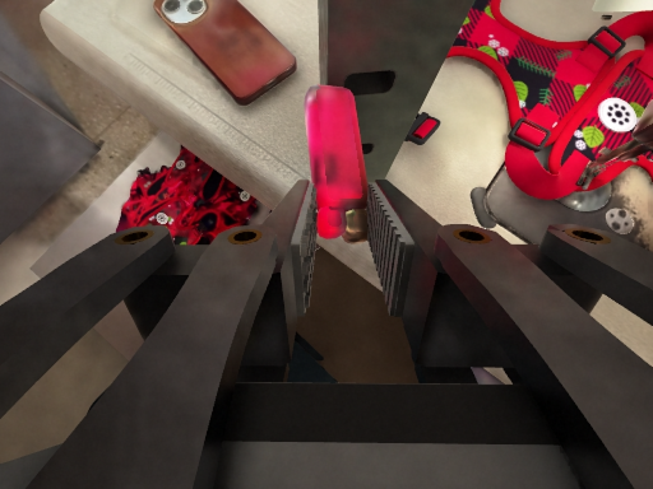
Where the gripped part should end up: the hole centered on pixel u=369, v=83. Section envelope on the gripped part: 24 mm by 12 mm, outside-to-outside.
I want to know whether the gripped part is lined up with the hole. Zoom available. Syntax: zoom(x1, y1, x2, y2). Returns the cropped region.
zoom(210, 50, 450, 290)
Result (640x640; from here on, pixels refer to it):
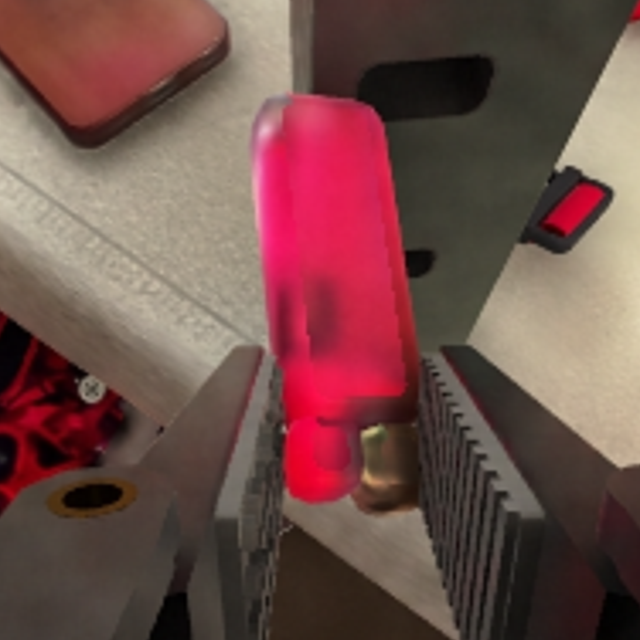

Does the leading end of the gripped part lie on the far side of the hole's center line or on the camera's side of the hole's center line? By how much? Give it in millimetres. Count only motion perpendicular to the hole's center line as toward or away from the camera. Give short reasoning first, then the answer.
Leading end at (313, 113), hole at (423, 90)
Gap along the axis ≈ 5.5 mm
Pushed straight in, it lands at (309, 88)
Its miss has a component of 32.2 px towards the camera
Scale that way ≈ 4.41 px/mm
Offset = 32.2 / 4.41 = 7.3 mm
Final answer: 7.3 mm to the camera's side

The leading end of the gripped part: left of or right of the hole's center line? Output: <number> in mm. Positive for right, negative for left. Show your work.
Leading end at (313, 113), hole at (423, 90)
Gap along the axis ≈ 5.5 mm
Pushed straight in, it lands at (309, 88)
Its miss has a component of 112.8 px left
Scale that way ≈ 5.53 px/mm
Offset = 112.8 / 5.53 = 20.4 mm
Final answer: -20.4

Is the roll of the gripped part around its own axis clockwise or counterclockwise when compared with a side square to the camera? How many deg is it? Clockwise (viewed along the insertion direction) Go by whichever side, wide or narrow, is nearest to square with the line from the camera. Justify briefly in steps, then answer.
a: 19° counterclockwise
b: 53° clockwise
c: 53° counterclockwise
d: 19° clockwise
Across its leading end, its midline runs from (258, 108) to (365, 118)
Square to the camera, that would run from (259, 123) to (368, 103)
So it's rolled about 19° clockwise
Final answer: d

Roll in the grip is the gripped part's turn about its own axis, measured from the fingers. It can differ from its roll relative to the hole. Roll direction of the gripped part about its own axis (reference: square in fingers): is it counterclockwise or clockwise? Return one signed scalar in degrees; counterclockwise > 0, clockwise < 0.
-14

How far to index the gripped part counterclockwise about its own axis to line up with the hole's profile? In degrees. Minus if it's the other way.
+13

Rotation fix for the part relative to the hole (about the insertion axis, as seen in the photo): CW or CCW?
CCW
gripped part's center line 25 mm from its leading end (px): (329, 235)
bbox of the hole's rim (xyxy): [356, 55, 493, 122]
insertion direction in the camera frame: [-0.11, -0.97, 0.21]
